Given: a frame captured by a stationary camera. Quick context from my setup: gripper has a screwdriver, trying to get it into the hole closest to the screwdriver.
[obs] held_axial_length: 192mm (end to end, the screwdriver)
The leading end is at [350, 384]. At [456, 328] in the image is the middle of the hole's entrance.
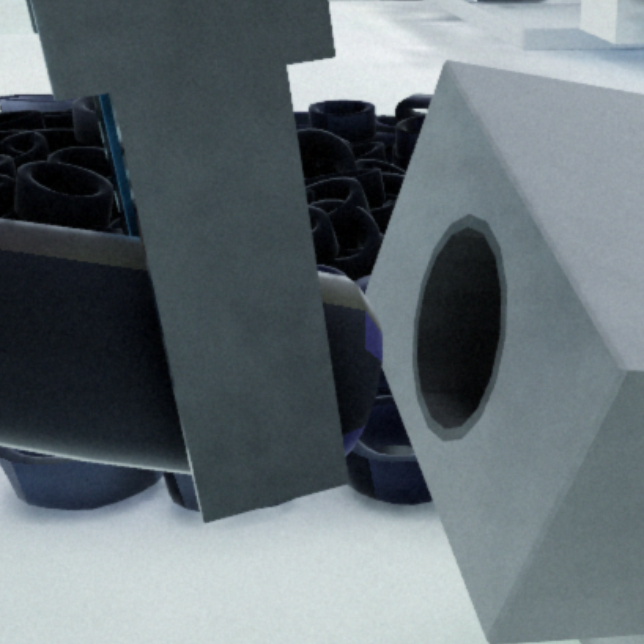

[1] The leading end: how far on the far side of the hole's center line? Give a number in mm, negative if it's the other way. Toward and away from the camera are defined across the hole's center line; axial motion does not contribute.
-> -15.6

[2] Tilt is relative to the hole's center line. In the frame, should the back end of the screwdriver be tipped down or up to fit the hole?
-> down

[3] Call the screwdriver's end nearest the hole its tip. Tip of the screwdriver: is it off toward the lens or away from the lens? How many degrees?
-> Away from the lens, 2°

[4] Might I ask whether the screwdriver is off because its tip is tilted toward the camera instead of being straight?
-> No

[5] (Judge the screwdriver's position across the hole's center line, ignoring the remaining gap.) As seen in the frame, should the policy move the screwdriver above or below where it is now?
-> Above

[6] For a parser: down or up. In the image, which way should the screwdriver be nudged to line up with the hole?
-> up
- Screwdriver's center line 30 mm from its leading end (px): [117, 345]
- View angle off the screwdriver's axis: 68°
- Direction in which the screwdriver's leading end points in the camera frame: [0.84, 0.18, 0.52]
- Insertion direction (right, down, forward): [0.87, 0.06, 0.49]
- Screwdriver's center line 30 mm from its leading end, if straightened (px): [111, 375]
